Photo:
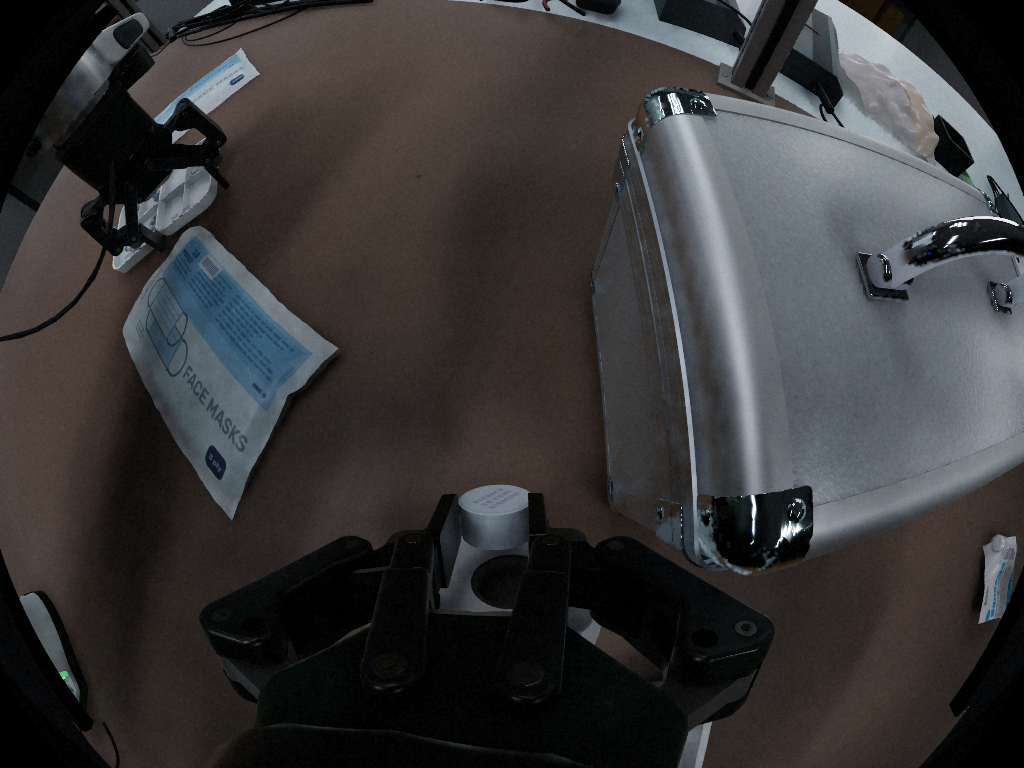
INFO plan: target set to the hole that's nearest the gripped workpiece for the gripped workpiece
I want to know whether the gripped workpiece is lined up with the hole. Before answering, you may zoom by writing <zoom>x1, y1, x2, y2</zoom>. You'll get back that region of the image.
<zoom>400, 450, 580, 630</zoom>
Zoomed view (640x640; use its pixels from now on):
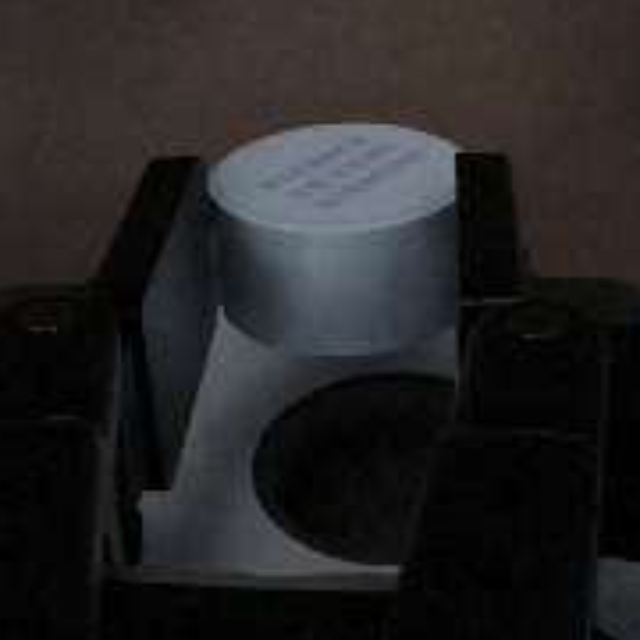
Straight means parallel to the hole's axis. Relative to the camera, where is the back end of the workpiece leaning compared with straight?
Away from the camera
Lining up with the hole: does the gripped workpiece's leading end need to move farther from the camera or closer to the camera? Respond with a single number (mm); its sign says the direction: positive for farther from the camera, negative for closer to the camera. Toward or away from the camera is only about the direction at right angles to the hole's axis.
0.6
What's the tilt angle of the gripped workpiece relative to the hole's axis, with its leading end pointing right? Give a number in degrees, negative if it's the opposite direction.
0
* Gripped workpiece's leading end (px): [348, 291]
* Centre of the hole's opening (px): [394, 462]
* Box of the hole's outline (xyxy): [267, 380, 522, 554]
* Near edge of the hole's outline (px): [401, 554]
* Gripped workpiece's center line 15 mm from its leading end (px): [340, 175]
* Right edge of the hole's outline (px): [521, 453]
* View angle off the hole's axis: 45°
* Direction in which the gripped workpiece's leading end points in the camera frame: [0.05, 0.99, 0.13]
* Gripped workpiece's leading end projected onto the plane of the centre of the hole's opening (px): [361, 467]
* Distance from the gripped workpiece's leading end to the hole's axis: 4.3 mm
